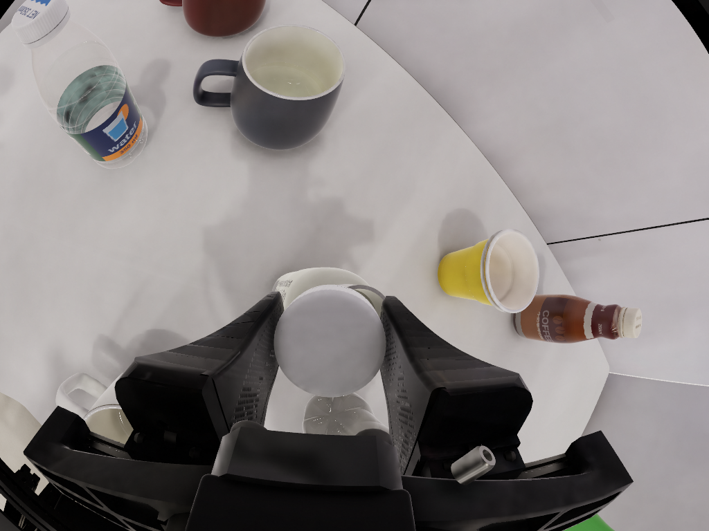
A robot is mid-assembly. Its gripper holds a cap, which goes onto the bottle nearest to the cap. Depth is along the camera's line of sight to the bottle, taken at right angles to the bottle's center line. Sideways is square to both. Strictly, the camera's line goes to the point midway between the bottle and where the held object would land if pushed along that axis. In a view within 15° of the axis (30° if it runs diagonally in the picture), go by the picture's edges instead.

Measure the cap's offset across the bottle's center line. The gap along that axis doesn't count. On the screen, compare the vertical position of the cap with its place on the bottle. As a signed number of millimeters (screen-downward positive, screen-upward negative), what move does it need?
-8.5 mm

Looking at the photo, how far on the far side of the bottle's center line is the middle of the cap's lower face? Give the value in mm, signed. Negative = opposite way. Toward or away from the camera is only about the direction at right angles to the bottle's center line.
-12.9

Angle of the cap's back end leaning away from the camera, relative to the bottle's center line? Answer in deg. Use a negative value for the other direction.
-15

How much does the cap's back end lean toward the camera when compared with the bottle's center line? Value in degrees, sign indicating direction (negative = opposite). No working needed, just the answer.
+15

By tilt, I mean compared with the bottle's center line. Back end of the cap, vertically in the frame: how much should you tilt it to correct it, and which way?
11°, up

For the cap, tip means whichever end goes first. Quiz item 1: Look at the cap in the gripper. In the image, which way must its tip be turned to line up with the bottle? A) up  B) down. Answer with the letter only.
B
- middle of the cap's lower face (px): [331, 334]
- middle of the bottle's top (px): [359, 323]
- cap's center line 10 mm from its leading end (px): [330, 341]
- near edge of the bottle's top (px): [324, 309]
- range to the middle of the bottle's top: 13.3 cm
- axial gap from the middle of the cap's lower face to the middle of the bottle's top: 8.7 mm
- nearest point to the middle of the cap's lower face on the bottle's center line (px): [367, 326]
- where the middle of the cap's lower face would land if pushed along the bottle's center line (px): [325, 331]
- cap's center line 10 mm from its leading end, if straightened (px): [338, 338]
